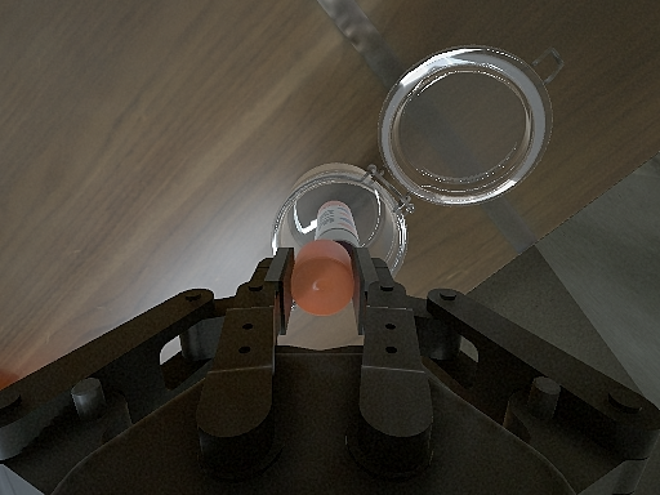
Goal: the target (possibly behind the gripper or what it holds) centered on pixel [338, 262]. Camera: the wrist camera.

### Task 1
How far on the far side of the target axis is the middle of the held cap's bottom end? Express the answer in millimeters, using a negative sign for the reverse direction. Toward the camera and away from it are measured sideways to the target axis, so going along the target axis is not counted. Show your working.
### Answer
Leading end at [323, 266], target at [338, 262]
Gap along the axis ≈ 11.6 mm
Pushed straight on, it lands at [323, 257]
Its miss has a component of 5.0 px closer to the camera
Scale that way ≈ 1.83 px/mm
Offset = 5.0 / 1.83 = 2.7 mm
Final answer: -2.7
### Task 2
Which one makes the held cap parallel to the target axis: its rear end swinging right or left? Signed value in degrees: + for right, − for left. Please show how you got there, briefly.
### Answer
Leading end at [323, 266]
20 mm back along its center line: [322, 283]
If it were straight, that would be at [322, 283]
The difference has a component of 0.0 px right
At about 2.36 px/mm, that's 0.0 / 2.36 = 0.0 mm
Its rear end leans asin(0.0 / 20) = 0° that way
Final answer: 0
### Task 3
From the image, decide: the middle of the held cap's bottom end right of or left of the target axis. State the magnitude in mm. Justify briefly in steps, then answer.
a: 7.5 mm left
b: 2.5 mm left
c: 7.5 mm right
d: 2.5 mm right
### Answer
Leading end at [323, 266], target at [338, 262]
Gap along the axis ≈ 11.6 mm
Pushed straight on, it lands at [323, 257]
Its miss has a component of 14.7 px left
Scale that way ≈ 1.95 px/mm
Offset = 14.7 / 1.95 = 7.5 mm
Final answer: a
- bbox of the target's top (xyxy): [313, 239, 362, 284]
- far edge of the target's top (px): [338, 284]
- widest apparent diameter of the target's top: 49 px
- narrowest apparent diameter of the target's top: 45 px
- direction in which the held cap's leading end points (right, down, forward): [-0.01, -0.32, 0.95]
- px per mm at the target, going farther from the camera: 1.8
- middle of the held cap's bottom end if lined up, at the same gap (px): [338, 270]
